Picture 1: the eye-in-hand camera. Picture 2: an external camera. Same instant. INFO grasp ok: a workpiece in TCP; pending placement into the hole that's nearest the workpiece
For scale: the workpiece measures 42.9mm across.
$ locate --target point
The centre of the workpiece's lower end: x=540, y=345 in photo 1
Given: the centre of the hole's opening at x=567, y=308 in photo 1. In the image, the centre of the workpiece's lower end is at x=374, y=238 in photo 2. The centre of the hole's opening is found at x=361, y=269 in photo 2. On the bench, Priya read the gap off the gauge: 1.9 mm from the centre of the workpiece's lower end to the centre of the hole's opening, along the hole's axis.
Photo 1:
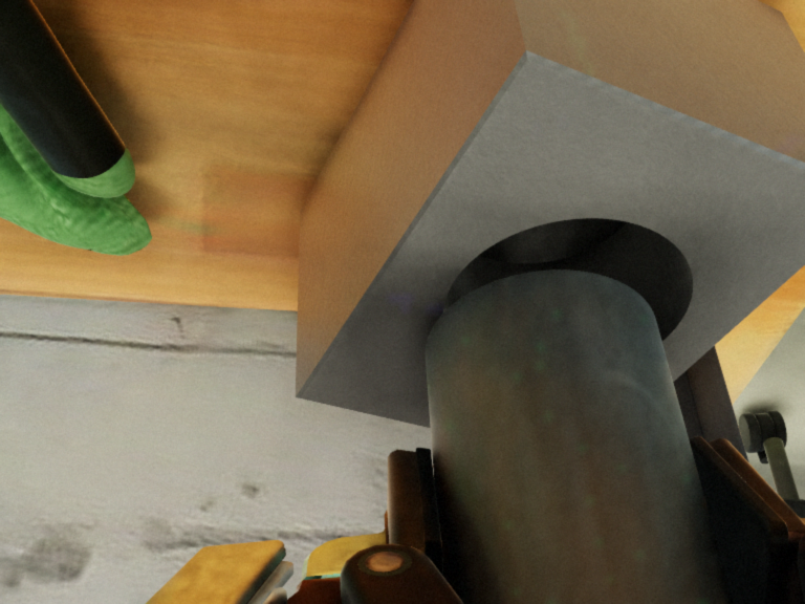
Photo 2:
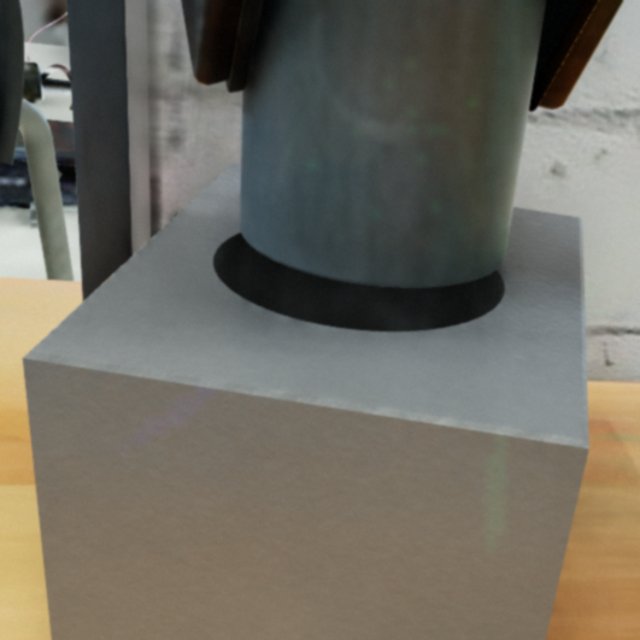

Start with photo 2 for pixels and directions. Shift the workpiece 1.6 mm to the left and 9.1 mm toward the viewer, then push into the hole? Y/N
Yes. It's already straight, so go ahead.
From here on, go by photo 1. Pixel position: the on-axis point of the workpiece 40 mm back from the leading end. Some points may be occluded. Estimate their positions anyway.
x=573, y=545
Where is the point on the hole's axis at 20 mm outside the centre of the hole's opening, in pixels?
x=586, y=398
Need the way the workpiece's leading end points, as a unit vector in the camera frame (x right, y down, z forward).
[-0.04, -0.77, 0.64]
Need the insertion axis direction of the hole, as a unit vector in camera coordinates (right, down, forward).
[-0.05, -0.75, 0.66]
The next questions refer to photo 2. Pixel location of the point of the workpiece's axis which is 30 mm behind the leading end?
x=392, y=42
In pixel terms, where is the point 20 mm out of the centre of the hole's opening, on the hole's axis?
x=372, y=139
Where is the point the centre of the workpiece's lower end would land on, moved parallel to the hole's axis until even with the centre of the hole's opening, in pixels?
x=373, y=249
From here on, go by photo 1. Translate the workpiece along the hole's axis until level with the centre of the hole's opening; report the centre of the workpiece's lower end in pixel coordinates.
x=538, y=337
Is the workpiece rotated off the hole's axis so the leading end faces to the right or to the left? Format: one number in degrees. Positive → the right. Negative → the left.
+1
